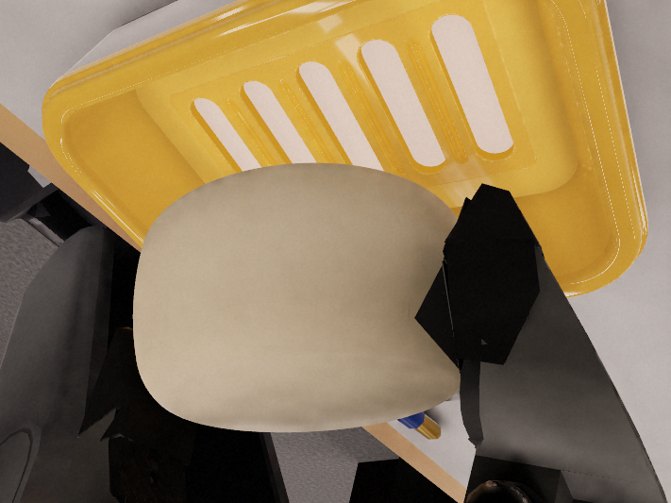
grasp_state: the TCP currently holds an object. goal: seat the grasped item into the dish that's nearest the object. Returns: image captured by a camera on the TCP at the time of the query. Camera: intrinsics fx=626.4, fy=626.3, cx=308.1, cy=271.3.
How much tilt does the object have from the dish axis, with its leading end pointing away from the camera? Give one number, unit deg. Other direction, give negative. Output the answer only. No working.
-6.2
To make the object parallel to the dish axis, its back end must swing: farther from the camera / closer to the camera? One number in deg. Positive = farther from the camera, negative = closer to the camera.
-6.2
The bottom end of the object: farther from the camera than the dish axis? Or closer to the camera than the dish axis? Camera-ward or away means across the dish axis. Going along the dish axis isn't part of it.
closer
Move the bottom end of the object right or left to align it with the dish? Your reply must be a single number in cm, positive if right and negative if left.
0.0
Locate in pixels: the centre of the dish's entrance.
[318, 201]
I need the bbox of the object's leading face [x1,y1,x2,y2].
[148, 156, 454, 307]
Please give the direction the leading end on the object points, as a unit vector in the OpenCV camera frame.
[-0.05, -0.89, 0.45]
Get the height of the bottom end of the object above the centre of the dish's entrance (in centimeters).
1.8 cm
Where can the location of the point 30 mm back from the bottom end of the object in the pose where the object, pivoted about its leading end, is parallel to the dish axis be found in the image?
[259, 370]
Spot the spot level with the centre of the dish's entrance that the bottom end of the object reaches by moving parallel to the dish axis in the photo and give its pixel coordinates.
[323, 189]
